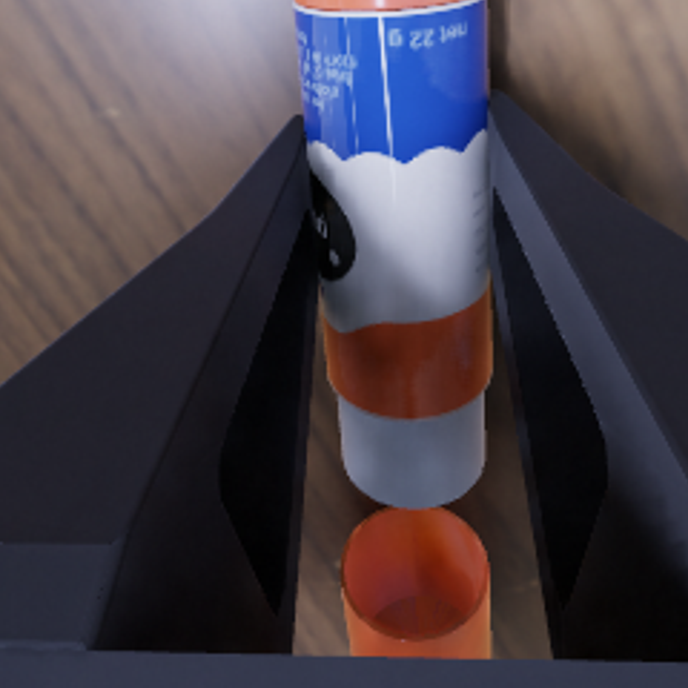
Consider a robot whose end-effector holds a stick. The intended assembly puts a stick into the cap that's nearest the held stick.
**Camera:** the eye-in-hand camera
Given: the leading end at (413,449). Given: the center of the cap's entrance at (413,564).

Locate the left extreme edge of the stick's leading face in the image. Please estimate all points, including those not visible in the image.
(342,452)
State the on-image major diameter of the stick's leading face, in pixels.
142
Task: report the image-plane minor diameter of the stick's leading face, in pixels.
109
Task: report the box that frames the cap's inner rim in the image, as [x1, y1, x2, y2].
[344, 506, 483, 635]
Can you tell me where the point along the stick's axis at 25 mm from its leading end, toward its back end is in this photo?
(406,325)
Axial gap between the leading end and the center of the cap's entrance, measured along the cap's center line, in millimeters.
26.7 mm
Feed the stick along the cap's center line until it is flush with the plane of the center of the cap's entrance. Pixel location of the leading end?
(422,566)
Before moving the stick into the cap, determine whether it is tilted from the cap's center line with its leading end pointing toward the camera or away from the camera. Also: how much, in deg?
0.5 degrees toward
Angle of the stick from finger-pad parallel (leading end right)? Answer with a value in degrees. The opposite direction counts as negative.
0.2
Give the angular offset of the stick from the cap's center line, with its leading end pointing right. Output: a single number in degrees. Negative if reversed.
-1.4
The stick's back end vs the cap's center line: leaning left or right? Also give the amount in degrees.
1.4 degrees right
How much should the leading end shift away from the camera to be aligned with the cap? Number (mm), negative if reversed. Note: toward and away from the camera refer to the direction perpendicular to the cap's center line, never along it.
0.3
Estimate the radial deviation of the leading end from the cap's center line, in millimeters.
1.7
